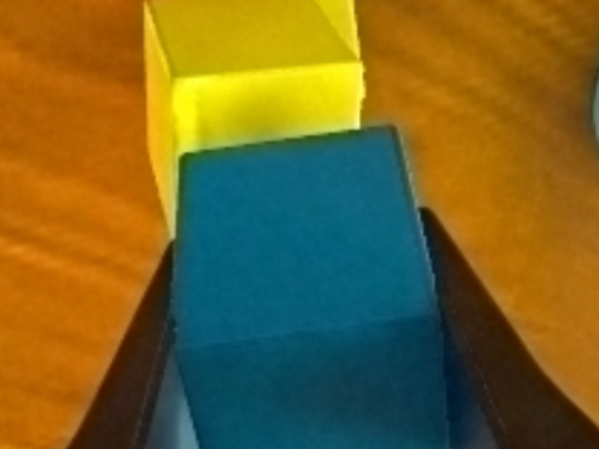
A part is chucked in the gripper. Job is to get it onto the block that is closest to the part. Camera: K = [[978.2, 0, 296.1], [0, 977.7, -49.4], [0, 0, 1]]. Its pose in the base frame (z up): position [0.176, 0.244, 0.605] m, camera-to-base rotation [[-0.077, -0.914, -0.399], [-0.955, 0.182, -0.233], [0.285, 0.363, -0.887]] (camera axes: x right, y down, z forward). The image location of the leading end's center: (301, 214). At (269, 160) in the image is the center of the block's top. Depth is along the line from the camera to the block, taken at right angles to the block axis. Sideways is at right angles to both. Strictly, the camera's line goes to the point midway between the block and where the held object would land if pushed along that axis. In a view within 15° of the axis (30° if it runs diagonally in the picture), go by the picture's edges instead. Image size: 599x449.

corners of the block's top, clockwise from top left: (170, 81), (366, 57), (356, 230), (175, 261)
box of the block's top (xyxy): [170, 57, 366, 261]
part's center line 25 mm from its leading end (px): (316, 379)
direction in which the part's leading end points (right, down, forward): [-0.07, -0.53, 0.84]
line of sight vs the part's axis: 47.5°
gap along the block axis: 13.8 mm
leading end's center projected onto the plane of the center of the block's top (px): (274, 158)
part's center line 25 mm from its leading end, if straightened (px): (364, 346)
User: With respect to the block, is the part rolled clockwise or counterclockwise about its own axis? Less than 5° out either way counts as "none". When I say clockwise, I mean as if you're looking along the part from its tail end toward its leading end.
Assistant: counterclockwise
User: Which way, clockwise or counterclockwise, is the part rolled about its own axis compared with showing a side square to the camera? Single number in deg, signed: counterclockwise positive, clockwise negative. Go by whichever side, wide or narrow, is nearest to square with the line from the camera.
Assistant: 3.0
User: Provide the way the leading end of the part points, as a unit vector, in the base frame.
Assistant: [0.16, -0.23, -0.96]
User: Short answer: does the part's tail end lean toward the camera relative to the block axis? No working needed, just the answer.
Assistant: no
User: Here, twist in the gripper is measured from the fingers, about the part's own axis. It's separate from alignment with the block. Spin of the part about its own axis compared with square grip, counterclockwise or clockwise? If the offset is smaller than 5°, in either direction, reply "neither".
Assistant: neither
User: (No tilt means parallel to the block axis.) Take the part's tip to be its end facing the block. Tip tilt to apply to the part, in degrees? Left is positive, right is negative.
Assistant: +15.2°
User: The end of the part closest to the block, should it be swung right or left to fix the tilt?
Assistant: It should be swung left.
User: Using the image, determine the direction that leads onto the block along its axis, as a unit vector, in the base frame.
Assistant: [0.00, 0.00, -1.00]
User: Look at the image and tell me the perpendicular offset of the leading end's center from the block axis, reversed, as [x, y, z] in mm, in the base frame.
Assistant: [-0.2, 0.7, 0.0]
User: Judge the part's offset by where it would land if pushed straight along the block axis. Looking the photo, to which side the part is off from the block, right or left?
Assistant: Right
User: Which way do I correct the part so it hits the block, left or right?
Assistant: left
